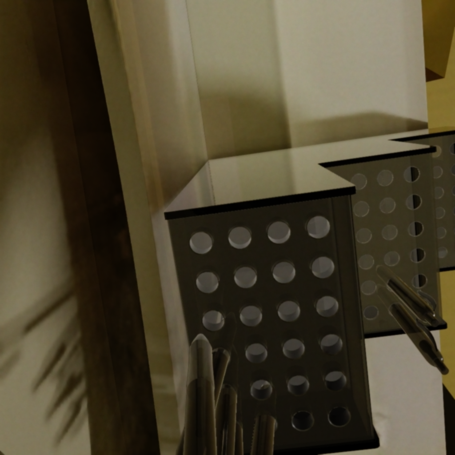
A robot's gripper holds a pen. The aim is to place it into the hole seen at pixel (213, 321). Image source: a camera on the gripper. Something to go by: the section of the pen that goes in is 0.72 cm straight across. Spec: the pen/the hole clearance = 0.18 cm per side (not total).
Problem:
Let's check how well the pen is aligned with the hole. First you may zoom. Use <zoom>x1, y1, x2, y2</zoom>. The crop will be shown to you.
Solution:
<zoom>150, 270, 250, 370</zoom>
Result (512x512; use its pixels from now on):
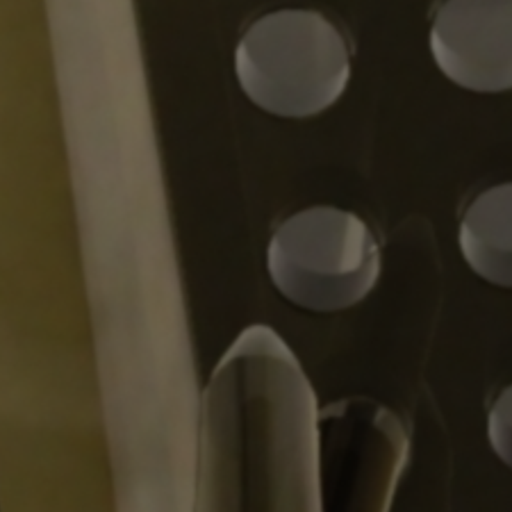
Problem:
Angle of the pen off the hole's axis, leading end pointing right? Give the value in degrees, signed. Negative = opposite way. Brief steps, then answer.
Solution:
Leading end at (258, 340)
30 mm back along its center line: (257, 474)
If it were straight, that would be at (224, 485)
The difference has a component of 30.3 px right
At about 11.78 px/mm, that's 30.3 / 11.78 = 2.6 mm
Its back end leans asin(2.6 / 30) = 5° that way, so its leading end points left
Answer: -5
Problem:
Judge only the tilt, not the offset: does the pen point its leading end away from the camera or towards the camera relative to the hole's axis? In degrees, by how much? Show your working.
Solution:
If it were straight, the pen would be seen about 24° from end-on
It's seen about 22° from end-on
Its back end leans 24 - 22 = 2° towards the camera, so its leading end points away from the camera
Answer: away, 2°
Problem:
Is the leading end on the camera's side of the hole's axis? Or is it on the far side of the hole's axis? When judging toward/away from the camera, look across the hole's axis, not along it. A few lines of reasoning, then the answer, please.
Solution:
Leading end at (258, 340), hole at (323, 260)
Gap along the axis ≈ 8.1 mm
Pushed straight in, it lands at (266, 306)
Its miss has a component of 56.6 px away from the camera
Scale that way ≈ 9.46 px/mm
Offset = 56.6 / 9.46 = 6.0 mm
Answer: far side
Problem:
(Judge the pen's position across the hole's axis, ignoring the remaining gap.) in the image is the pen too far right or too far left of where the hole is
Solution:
too far left
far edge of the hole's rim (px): (312, 311)
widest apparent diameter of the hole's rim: 111 px
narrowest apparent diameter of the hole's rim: 103 px
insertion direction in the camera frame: [0.05, -0.20, 0.98]
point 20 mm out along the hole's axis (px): (307, 344)
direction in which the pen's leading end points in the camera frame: [-0.05, -0.17, 0.98]
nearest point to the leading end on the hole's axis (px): (317, 292)
